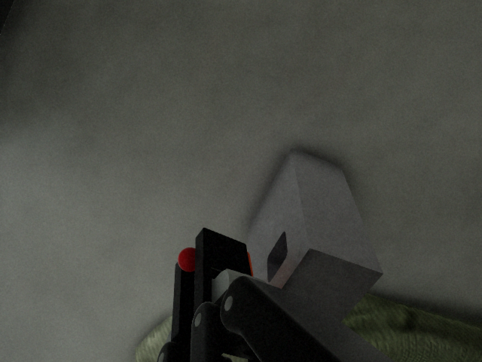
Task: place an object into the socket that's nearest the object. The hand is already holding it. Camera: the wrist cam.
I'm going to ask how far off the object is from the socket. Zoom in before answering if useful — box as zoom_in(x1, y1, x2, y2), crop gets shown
zoom_in(160, 202, 320, 362)
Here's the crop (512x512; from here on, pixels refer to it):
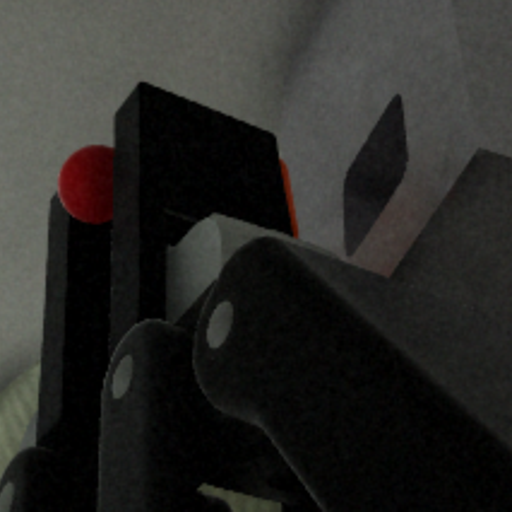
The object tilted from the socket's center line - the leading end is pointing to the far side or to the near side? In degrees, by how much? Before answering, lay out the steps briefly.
If it were straight, the object would be seen about 75° from end-on
It's seen about 61° from end-on
Its rear end leans 75 - 61 = 14° to the near side, so its leading end points to the far side
So: 14 degrees to the far side
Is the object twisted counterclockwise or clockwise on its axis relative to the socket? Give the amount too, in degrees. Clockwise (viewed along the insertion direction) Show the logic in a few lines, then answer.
Across its leading end, its midline runs from [229, 277] to [300, 199]
Matched to the socket, that would run from [229, 278] to [300, 199]
So it's rolled about 0°
So: 0 degrees
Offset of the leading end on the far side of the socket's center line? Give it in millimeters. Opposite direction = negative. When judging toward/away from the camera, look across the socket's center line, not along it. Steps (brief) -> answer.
Leading end at [264, 239], socket at [373, 174]
Gap along the axis ≈ 11.7 mm
Pushed straight in, it lands at [341, 264]
Its miss has a component of 5.0 px to the far side
Scale that way ≈ 2.37 px/mm
Offset = 5.0 / 2.37 = 2.1 mm
So: 2.1
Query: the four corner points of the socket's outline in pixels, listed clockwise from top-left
[400, 84], [409, 169], [345, 267], [342, 179]
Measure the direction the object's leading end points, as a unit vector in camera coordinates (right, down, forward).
[0.84, 0.38, 0.39]
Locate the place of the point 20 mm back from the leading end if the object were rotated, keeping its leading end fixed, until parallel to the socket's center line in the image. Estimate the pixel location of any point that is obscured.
[127, 195]
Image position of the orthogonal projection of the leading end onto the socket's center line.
[296, 148]
